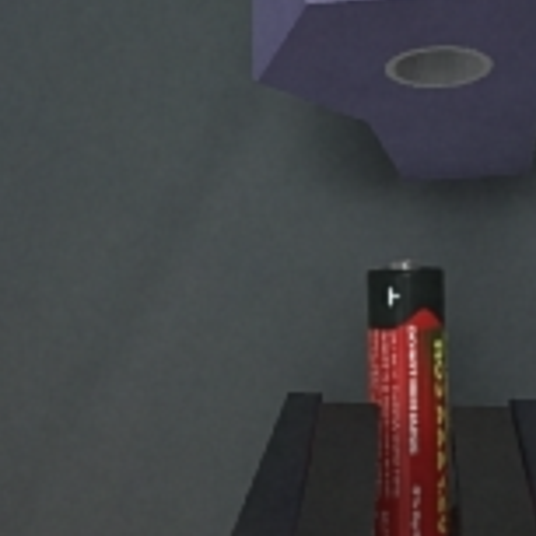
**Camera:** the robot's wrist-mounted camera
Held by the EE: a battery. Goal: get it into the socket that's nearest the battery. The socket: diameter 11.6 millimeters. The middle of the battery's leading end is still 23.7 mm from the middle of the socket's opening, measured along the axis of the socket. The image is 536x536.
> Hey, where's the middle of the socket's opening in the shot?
[438, 68]
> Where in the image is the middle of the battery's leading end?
[404, 260]
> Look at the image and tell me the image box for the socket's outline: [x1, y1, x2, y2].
[393, 50, 484, 84]
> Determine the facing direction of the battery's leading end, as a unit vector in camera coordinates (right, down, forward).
[-0.02, -1.00, -0.02]
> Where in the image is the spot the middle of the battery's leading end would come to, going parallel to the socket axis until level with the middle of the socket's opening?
[400, 86]
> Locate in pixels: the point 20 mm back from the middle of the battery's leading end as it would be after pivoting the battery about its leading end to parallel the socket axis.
[409, 415]
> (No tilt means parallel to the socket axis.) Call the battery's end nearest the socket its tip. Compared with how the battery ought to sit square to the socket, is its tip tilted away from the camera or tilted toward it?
Toward it
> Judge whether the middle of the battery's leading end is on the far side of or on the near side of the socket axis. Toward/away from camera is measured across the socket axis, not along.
Far side
